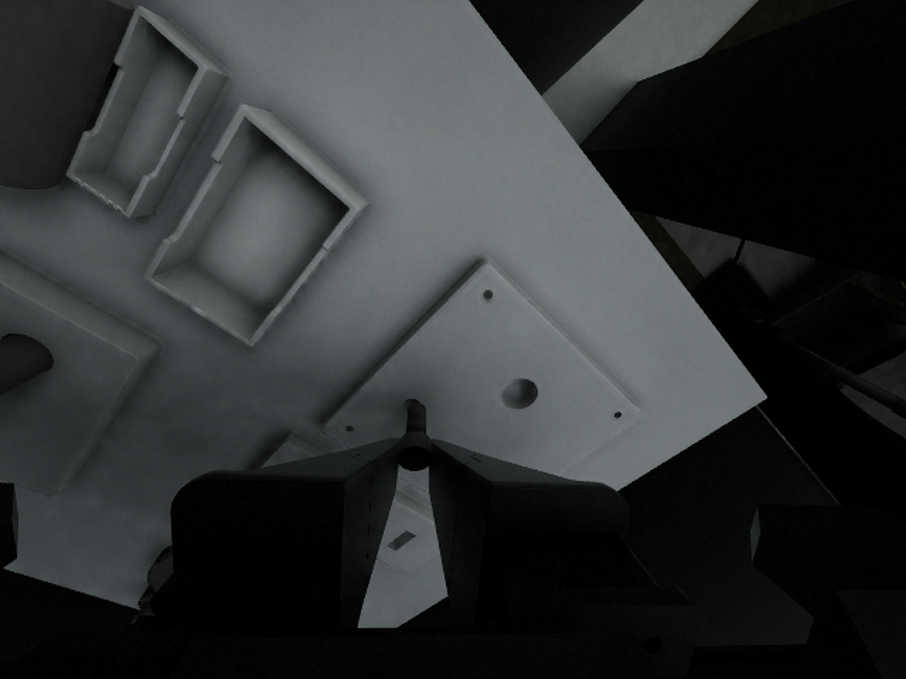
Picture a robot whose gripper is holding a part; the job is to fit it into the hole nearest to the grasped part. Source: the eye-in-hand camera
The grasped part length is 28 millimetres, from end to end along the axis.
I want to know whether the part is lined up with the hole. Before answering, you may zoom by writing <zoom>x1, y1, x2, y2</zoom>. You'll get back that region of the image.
<zoom>340, 320, 490, 470</zoom>
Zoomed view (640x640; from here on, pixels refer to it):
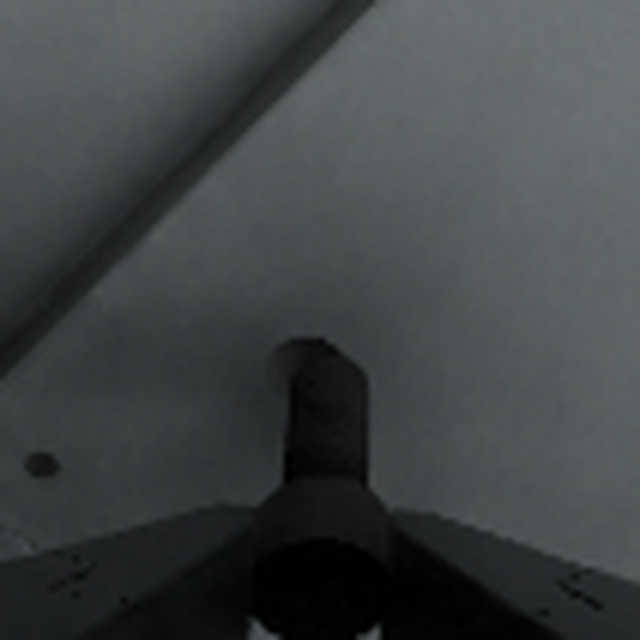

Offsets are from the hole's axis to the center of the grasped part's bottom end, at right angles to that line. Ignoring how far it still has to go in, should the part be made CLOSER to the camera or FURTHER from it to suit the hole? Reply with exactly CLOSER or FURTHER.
FURTHER
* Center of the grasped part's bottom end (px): [330, 387]
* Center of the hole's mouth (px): [306, 372]
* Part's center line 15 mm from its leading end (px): [324, 488]
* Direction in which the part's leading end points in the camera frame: [-0.06, -0.44, 0.89]
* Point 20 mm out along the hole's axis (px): [293, 507]
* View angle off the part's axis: 38 deg
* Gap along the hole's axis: 5.5 mm
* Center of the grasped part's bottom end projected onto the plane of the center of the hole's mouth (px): [332, 353]
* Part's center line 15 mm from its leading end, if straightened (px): [322, 491]
